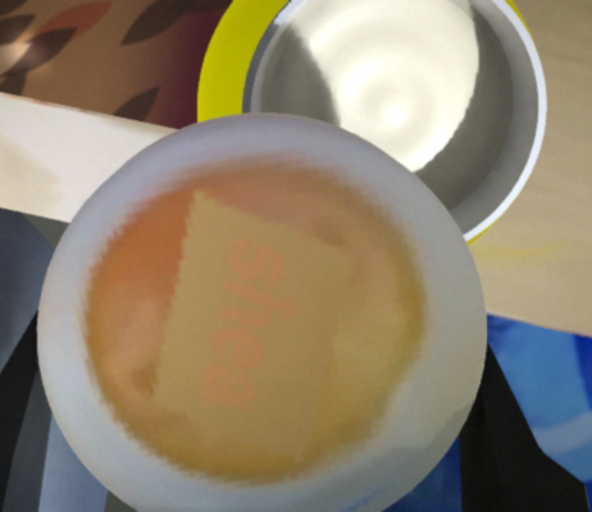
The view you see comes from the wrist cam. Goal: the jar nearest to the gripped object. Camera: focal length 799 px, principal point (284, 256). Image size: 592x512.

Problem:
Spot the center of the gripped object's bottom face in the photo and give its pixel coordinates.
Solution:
(262, 316)
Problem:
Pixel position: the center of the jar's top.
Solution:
(392, 117)
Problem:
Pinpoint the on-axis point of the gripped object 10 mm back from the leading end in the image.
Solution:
(264, 336)
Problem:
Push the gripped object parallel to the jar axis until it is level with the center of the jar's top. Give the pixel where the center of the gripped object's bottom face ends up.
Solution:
(278, 257)
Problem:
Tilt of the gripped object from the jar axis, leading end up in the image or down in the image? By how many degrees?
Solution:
1° down
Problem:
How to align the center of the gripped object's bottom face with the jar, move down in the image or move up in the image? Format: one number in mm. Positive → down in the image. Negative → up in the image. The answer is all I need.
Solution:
-30
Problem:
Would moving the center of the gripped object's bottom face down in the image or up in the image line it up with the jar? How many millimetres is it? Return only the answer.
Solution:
30 mm up
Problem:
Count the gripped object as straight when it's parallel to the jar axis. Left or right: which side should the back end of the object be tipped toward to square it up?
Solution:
Left
